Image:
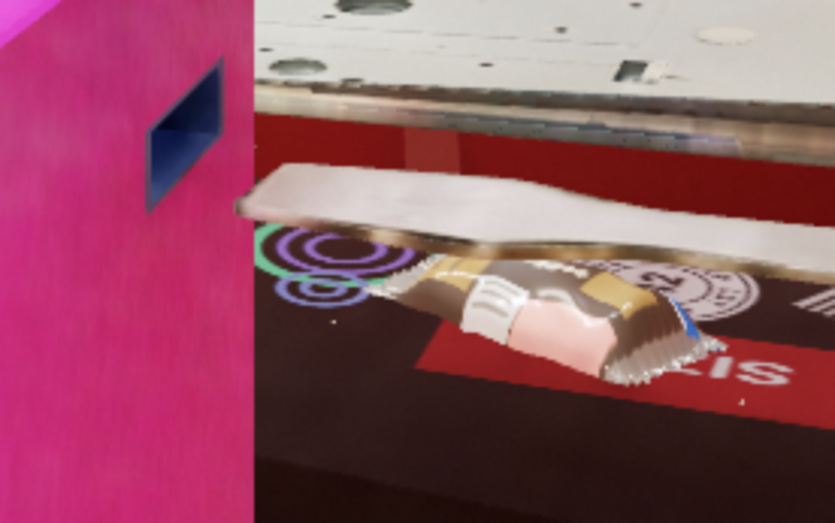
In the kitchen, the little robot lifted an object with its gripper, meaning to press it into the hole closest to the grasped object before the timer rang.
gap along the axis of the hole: 7.8 mm
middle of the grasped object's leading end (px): [248, 188]

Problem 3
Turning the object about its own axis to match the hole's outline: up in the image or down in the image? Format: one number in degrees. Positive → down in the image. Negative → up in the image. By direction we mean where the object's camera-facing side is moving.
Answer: 0.8
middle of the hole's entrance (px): [186, 132]
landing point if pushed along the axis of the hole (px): [141, 177]
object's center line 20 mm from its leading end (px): [544, 221]
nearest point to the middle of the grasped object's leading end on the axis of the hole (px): [289, 141]

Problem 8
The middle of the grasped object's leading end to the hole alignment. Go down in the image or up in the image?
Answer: up

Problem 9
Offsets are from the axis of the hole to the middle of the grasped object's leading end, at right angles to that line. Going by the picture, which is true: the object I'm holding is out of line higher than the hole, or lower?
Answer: lower
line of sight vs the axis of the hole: 73.7°

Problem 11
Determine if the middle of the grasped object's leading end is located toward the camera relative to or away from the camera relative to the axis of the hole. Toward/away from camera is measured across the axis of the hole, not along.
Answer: toward

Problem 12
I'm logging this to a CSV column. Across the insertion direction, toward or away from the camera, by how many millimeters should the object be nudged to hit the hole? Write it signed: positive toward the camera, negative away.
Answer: -10.1

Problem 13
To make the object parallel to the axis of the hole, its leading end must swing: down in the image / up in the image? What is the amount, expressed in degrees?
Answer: 0.8° down
